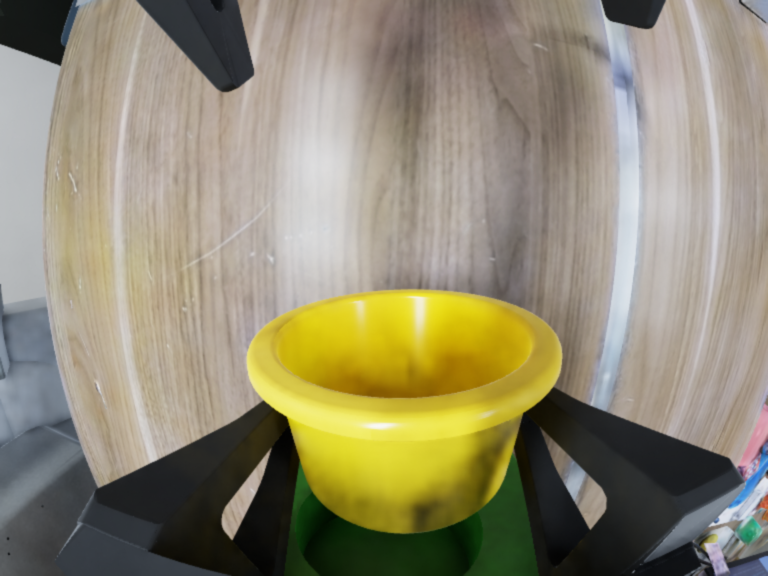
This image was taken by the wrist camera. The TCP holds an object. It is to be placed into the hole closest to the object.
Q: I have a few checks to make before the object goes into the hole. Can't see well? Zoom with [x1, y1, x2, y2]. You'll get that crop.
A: [220, 166, 630, 576]
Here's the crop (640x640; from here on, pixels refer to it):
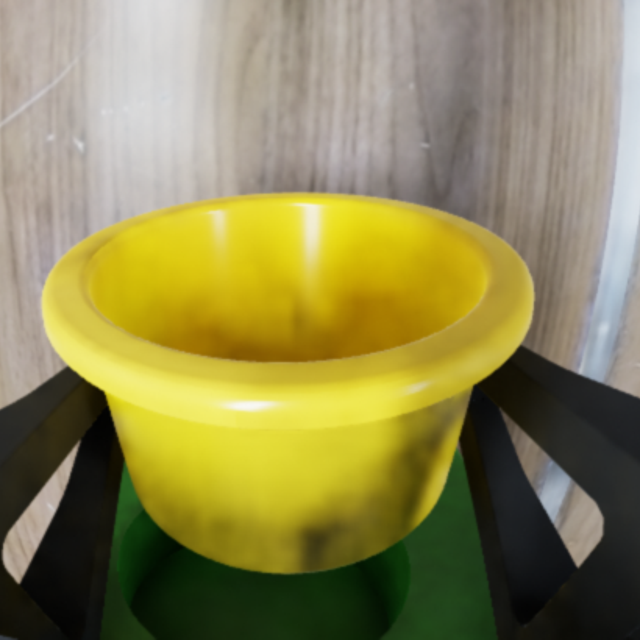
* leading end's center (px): (289, 454)
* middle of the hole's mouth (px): (265, 557)
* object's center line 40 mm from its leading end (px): (287, 290)
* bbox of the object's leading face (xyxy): [134, 372, 444, 578]
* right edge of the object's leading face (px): (442, 451)
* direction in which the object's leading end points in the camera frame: [0.04, 0.97, 0.25]
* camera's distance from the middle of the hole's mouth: 14.7 cm
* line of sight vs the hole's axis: 42°
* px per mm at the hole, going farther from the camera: 2.8
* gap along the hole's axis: 35.4 mm
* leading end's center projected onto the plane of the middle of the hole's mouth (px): (278, 559)
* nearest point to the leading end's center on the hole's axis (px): (274, 452)
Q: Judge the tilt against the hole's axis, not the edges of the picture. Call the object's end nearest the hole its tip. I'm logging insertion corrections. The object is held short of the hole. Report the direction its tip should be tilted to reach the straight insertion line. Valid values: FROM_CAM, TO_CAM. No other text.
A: TO_CAM
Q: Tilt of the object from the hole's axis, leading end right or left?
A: right
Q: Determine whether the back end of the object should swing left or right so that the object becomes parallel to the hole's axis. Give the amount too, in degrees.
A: right, 4°
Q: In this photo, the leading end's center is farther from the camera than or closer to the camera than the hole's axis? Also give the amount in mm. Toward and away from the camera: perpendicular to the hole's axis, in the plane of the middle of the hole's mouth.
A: closer, 0.4 mm
